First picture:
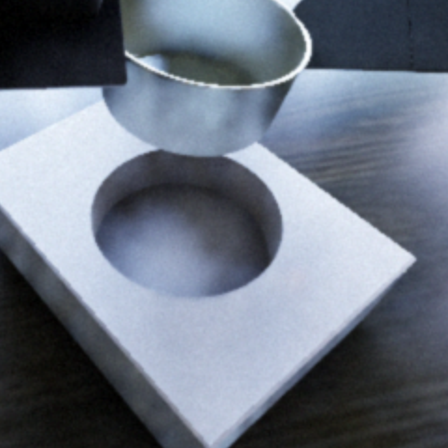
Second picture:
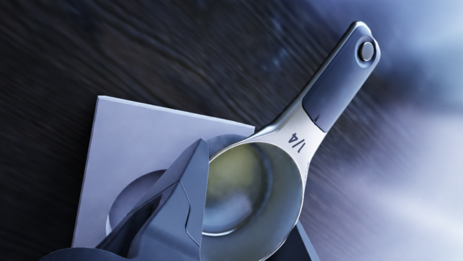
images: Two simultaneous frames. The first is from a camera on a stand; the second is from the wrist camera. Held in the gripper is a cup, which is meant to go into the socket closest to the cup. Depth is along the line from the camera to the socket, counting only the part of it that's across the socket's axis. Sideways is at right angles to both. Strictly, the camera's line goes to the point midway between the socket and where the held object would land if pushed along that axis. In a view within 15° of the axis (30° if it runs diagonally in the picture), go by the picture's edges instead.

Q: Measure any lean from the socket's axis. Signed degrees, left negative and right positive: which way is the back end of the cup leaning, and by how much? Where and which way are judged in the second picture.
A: +2.3°

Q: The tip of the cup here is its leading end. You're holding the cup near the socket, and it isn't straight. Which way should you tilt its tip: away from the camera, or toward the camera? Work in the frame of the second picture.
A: away

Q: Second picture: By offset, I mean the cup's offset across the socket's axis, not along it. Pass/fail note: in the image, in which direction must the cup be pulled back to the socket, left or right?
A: Left

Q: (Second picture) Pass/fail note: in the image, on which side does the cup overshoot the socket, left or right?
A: Right

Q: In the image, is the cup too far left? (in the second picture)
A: No

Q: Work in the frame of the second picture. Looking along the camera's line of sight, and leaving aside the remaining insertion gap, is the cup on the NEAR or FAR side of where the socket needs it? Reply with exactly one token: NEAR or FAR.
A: NEAR

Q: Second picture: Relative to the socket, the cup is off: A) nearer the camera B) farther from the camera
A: A

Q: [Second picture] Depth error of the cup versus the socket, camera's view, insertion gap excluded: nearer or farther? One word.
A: nearer
